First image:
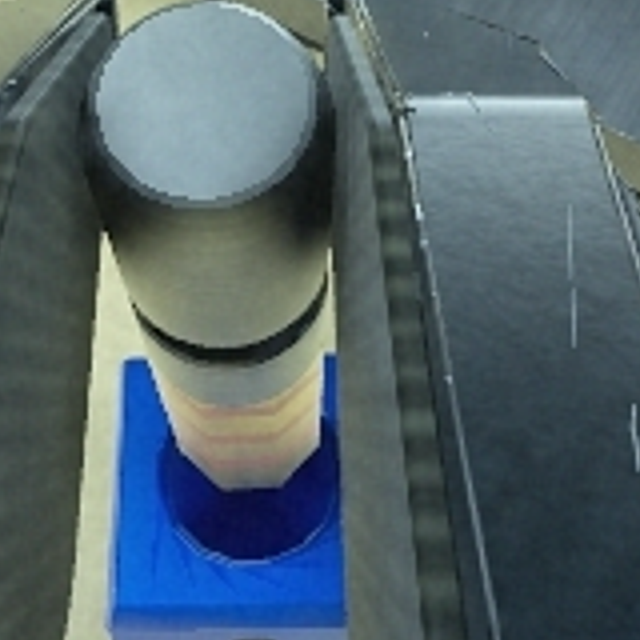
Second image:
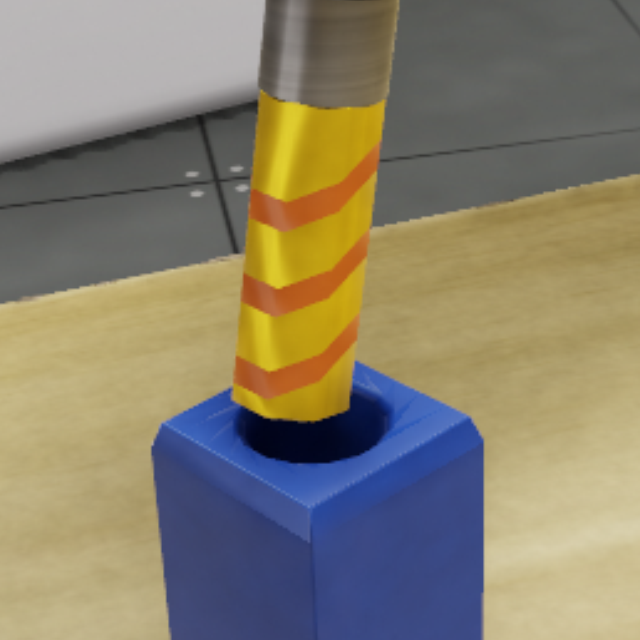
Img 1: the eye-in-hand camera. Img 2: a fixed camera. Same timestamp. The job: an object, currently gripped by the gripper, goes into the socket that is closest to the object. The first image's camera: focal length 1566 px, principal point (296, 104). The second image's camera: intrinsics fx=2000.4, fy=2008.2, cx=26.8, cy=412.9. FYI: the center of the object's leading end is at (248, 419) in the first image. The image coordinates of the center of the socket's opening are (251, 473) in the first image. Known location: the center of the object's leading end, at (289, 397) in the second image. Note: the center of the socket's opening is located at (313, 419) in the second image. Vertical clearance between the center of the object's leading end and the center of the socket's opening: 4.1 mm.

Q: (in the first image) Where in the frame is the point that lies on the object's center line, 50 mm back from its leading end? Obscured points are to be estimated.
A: (220, 219)
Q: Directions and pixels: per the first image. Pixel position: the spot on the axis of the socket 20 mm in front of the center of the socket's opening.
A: (242, 370)
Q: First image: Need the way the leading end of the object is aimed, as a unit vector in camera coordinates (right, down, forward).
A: [0.00, 0.40, 0.92]
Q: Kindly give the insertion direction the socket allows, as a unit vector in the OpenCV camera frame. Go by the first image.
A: [0.01, 0.57, 0.82]
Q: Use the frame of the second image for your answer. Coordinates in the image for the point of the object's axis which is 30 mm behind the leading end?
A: (321, 102)
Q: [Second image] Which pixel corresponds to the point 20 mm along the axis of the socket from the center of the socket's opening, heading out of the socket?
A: (305, 242)
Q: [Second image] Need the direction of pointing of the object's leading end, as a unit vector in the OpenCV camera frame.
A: [-0.04, 0.90, 0.42]
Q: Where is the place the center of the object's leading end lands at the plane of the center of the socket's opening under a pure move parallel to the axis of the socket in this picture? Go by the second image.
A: (291, 431)
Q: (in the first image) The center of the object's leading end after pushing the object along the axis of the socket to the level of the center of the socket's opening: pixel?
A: (250, 438)
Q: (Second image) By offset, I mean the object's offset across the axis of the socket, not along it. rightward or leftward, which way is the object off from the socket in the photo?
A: leftward
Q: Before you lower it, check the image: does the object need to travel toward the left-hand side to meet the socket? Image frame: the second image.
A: No
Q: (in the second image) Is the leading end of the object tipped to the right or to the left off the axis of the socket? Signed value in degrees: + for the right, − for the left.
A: -8
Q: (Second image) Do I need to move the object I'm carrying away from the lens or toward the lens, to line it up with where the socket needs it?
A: I need to move it away from the lens.
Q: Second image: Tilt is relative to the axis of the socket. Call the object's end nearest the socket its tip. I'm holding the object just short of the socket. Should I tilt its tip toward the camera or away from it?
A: Away from the camera.
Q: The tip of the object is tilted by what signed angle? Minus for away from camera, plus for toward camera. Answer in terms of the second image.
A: +8°
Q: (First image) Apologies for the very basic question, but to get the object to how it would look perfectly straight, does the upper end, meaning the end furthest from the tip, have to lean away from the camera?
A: Yes
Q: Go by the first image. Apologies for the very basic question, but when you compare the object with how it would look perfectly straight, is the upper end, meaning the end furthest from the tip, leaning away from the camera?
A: No
